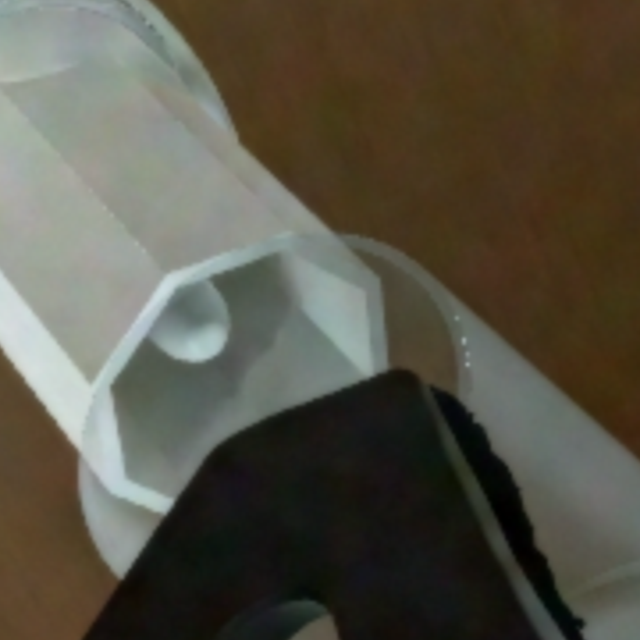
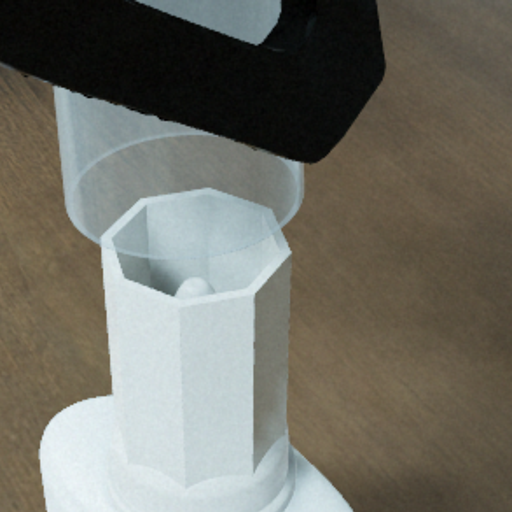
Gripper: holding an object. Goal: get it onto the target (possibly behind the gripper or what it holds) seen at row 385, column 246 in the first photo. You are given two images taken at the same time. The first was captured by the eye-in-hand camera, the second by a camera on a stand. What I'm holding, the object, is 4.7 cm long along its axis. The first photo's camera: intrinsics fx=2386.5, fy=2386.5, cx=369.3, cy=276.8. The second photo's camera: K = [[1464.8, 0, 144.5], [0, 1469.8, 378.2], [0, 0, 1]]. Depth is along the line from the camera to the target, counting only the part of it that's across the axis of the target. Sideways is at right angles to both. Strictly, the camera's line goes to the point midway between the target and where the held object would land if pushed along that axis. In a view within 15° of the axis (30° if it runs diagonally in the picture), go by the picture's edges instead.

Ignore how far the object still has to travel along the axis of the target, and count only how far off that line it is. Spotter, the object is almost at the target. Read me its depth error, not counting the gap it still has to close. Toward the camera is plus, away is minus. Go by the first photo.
+1.5 mm
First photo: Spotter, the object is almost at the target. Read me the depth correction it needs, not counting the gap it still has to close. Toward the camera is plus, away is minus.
-1.5 mm
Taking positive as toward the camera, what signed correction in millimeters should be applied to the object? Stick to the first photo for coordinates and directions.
-1.5 mm
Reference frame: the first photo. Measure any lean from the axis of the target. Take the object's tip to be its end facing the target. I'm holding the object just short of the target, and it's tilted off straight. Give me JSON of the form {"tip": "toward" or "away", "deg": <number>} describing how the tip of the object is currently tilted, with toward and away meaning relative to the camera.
{"tip": "away", "deg": 4}
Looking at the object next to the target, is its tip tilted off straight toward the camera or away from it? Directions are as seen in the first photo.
Its tip is tilted off away from the camera.
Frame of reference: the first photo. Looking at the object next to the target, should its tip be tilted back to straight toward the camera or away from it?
Its tip should be tilted back toward the camera.
